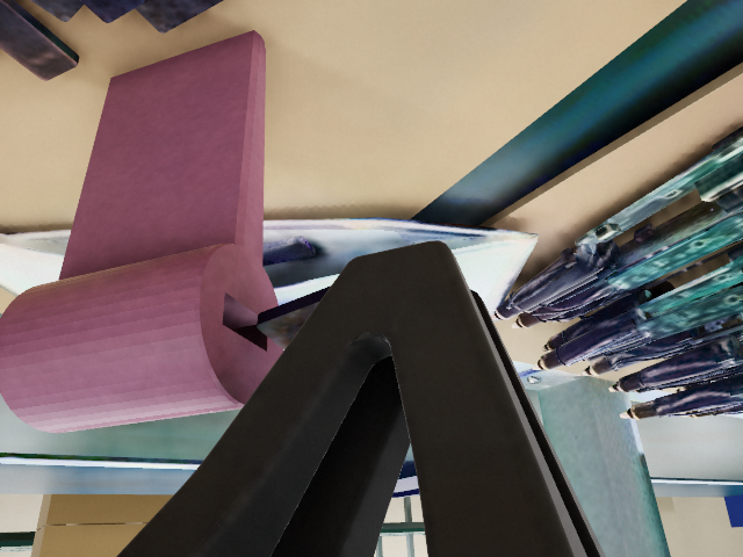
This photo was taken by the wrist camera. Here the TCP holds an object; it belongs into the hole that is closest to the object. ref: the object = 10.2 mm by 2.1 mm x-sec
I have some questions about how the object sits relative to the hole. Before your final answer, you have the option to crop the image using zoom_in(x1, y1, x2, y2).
zoom_in(190, 280, 350, 440)
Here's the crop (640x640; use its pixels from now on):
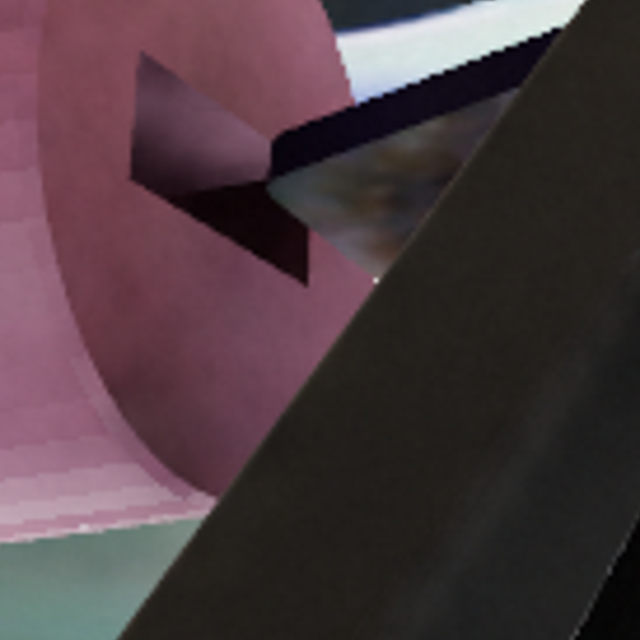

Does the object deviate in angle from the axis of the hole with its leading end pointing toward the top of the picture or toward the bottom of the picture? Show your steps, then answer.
Leading end at x=341, y=227
10 mm back along its center line: x=561, y=148
If it were straight, that would be at x=581, y=187
The difference has a component of 41.7 px toward the top of the picture
At about 26.64 px/mm, that's 41.7 / 26.64 = 1.6 mm
Its rear end leans asin(1.6 / 10) = 9° that way, so its leading end points toward the bottom of the picture
So: Down

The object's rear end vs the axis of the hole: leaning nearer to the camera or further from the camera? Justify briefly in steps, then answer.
If it were straight, the object would be seen about 64° from end-on
It's seen about 58° from end-on
Its rear end leans 64 - 58 = 6° nearer to the camera, so its leading end points further from the camera
So: Nearer

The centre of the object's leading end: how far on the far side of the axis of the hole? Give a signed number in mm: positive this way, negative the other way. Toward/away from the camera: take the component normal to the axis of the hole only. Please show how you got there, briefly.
Leading end at x=341, y=227, hole at x=228, y=174
Gap along the axis ≈ 3.1 mm
Pushed straight in, it lands at x=269, y=239
Its miss has a component of 30.3 px further from the camera
Scale that way ≈ 12.55 px/mm
Offset = 30.3 / 12.55 = 2.4 mm
So: 2.4

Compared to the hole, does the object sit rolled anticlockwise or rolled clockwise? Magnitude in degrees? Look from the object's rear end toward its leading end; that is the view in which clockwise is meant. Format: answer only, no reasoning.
Clockwise, 13 degrees

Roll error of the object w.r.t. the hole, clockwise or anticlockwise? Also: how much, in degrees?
Clockwise, 13 degrees
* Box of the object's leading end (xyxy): [256, 139, 418, 310]
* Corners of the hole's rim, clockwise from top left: x=138, y=48, x=312, y=170, x=308, y=287, x=128, y=178
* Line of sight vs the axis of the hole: 61 degrees
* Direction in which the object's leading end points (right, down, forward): [-0.88, 0.33, 0.34]
